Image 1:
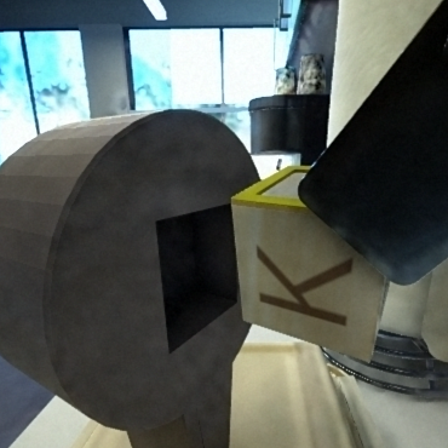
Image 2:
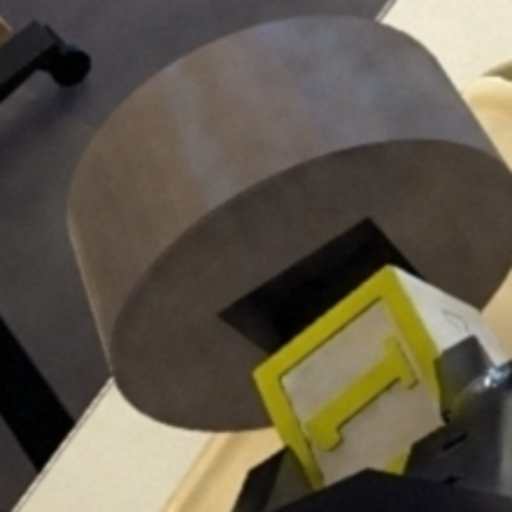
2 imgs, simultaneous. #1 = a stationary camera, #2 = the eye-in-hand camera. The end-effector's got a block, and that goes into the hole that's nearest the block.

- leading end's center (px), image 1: x=266, y=239
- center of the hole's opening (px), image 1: x=205, y=270
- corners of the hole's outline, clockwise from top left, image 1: x=155, y=221, x=234, y=202, x=237, y=302, x=169, y=354
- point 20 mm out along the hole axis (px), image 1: x=270, y=284
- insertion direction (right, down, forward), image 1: [-0.86, -0.13, 0.49]
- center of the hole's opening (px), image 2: x=331, y=302
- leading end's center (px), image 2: x=370, y=338
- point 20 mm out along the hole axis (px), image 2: x=374, y=393
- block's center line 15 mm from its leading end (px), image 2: x=409, y=416
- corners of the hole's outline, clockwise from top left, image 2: x=214, y=314, x=368, y=216, x=434, y=290, x=298, y=377
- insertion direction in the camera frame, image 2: [-0.38, -0.66, 0.65]
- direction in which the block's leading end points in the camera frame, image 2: [-0.41, -0.67, 0.62]
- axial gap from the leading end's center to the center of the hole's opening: 16.0 mm
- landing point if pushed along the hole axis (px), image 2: x=334, y=265
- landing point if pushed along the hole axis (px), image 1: x=215, y=232

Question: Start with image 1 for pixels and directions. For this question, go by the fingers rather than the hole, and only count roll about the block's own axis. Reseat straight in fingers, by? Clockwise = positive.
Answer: +14°

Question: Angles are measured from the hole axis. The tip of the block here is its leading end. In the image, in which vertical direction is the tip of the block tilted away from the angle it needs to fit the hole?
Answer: Up

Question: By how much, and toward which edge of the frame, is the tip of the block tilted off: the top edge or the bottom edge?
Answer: 2° toward the top edge

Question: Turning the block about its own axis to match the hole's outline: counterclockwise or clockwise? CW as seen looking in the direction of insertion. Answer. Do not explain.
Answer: clockwise

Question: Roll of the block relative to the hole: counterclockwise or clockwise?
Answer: counterclockwise

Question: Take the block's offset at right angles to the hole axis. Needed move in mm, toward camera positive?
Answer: 1.4 mm

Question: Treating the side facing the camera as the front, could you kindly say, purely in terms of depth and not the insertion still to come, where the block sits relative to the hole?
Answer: Behind it

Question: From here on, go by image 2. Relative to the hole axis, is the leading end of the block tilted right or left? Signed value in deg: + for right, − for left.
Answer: -1

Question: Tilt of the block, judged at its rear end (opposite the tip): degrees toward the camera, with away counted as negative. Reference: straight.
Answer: -2°
